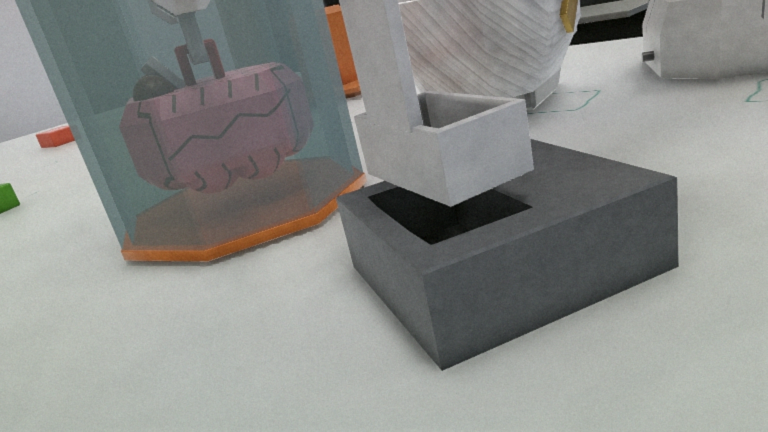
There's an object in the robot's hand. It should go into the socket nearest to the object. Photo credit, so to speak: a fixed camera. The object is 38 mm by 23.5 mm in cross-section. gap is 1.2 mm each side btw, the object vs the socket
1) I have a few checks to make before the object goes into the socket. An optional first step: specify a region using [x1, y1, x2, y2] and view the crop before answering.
[290, 0, 650, 360]
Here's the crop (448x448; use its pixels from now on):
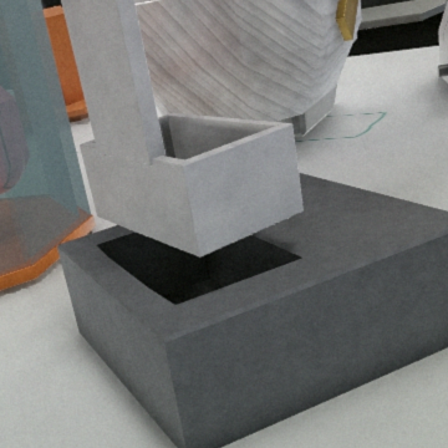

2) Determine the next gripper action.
Twist the object 7.4 deg clockwise, as seen from its back end. Move the object 2 mm to the left. Then guide it straight in.

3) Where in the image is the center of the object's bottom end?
x=191, y=214

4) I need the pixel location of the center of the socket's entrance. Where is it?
x=187, y=251

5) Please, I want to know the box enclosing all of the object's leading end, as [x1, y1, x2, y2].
[96, 182, 304, 258]

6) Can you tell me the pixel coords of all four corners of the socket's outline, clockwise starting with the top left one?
x=93, y=245, x=197, y=211, x=303, y=257, x=172, y=306

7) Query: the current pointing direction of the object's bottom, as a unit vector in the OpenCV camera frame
[0.22, 0.90, 0.38]

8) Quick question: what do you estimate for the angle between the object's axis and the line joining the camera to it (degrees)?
70.9 deg

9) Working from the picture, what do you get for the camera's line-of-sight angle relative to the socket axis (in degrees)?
68.8 deg

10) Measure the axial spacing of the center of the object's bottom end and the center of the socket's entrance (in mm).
7 mm

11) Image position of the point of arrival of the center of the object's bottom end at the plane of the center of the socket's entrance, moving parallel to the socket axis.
x=197, y=248

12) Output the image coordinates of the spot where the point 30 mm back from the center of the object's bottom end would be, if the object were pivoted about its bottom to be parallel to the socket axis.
x=163, y=57
